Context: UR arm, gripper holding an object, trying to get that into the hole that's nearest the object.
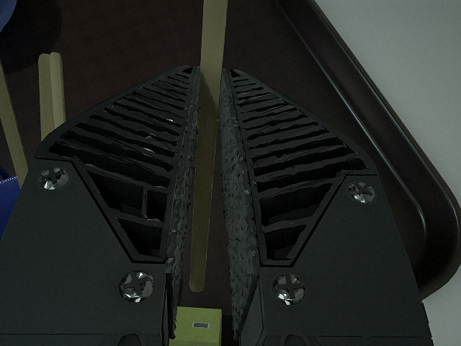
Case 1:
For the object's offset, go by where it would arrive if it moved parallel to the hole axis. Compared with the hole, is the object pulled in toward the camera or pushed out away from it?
Pulled in
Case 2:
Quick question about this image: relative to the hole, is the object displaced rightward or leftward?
It's displaced leftward.
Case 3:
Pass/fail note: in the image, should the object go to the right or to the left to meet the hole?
To the right
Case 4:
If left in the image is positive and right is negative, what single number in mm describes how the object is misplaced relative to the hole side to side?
+1.1 mm
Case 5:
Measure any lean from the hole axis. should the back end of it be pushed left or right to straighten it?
left
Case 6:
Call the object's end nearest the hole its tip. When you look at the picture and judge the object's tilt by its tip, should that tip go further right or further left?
The tip should go further right.
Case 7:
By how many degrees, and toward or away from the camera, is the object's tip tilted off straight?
4.6 degrees, toward the camera.
